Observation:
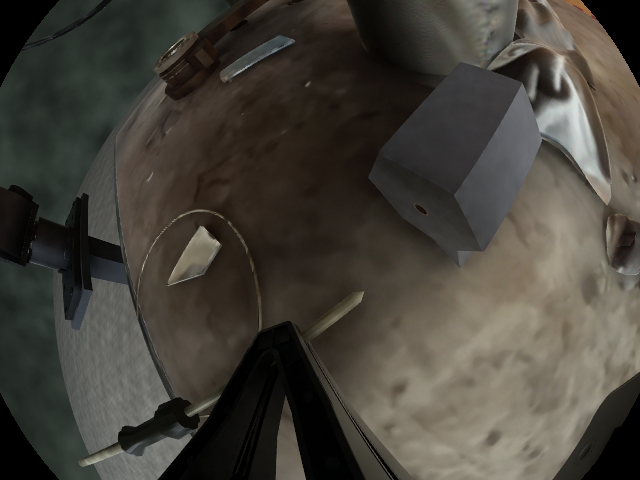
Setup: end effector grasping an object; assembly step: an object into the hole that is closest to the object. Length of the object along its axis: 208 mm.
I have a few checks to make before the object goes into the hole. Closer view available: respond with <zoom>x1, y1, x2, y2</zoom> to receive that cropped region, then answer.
<zoom>230, 180, 440, 390</zoom>
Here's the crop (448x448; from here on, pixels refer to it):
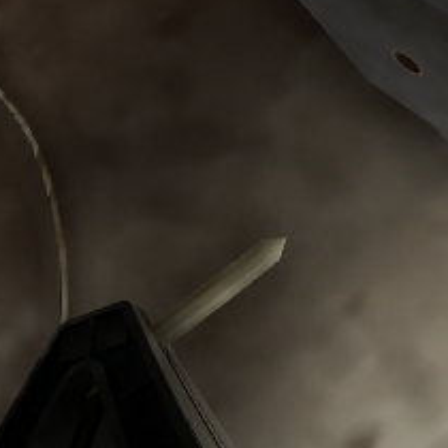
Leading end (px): (286, 236)
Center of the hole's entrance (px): (407, 62)
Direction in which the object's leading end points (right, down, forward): [0.79, -0.60, 0.12]
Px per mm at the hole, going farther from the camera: 2.2
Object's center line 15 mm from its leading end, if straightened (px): (218, 310)
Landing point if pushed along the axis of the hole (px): (416, 79)
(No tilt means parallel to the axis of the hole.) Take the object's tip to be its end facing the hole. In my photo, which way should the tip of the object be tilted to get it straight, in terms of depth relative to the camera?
Toward the camera
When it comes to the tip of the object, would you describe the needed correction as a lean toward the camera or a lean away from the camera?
Toward
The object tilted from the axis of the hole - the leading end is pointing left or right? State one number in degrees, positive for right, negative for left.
9.4
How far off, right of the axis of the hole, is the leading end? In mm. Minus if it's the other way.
2.6
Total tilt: 14.8°
